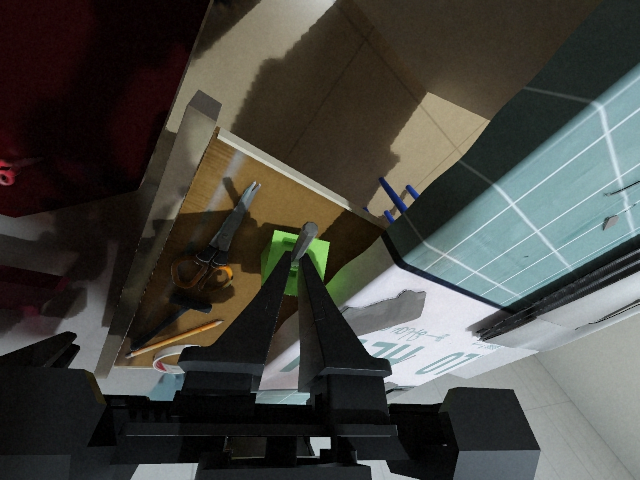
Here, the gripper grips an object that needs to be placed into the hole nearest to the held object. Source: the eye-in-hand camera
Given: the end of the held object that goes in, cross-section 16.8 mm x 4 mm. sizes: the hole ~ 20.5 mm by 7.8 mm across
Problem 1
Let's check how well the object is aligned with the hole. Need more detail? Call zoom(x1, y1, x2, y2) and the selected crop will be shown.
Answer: zoom(220, 230, 320, 330)
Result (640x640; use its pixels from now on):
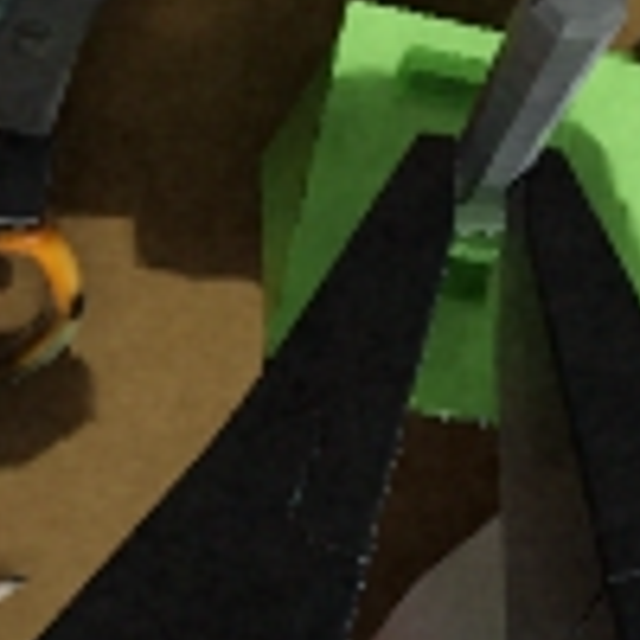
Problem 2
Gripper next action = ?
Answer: Swing the object's rear end 4° down in the image, pivoting on its leading end. Turn it 10° clockwise, as seen from its rear end. Then guide it straight in.
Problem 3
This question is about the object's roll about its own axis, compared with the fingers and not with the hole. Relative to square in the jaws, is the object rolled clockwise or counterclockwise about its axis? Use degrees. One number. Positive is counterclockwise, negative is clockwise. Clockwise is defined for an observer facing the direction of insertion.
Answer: 6
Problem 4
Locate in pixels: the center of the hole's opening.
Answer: (428, 266)
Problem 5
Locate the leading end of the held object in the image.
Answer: (450, 235)
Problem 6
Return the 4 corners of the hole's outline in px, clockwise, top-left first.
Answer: (363, 225), (504, 254), (493, 307), (351, 279)
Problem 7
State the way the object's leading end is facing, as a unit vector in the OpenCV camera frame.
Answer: [-0.22, 0.29, 0.93]
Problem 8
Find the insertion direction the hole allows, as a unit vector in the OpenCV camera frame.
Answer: [-0.21, 0.22, 0.95]
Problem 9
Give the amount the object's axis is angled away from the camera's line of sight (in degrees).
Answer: 12
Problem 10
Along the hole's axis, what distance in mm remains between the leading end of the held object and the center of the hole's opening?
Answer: Hard to tell when looking along the axis: roughly 23 to 46 mm. A look from the side would help.
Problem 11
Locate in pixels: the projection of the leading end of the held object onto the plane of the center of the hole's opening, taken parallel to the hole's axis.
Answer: (429, 263)
